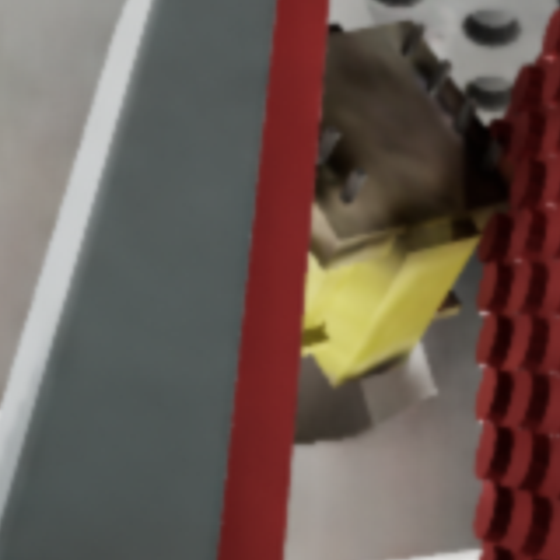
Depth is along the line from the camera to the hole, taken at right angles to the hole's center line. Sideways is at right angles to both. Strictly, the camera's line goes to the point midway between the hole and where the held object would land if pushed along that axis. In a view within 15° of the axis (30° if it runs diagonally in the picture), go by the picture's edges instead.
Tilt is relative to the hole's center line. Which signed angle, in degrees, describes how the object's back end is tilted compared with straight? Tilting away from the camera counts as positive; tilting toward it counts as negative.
+8°
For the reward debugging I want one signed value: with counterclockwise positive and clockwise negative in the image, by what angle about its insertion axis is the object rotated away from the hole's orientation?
11°
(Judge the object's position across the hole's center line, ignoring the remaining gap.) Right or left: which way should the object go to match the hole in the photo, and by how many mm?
Left, 1.9 mm
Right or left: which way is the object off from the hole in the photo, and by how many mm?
Right, 1.9 mm
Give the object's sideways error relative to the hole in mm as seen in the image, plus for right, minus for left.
+1.9 mm
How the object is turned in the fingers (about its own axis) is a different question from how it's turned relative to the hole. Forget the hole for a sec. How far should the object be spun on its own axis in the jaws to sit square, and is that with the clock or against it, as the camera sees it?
34 degrees with the clock
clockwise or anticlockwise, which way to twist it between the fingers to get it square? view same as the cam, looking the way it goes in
clockwise
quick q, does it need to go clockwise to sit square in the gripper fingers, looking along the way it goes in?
yes
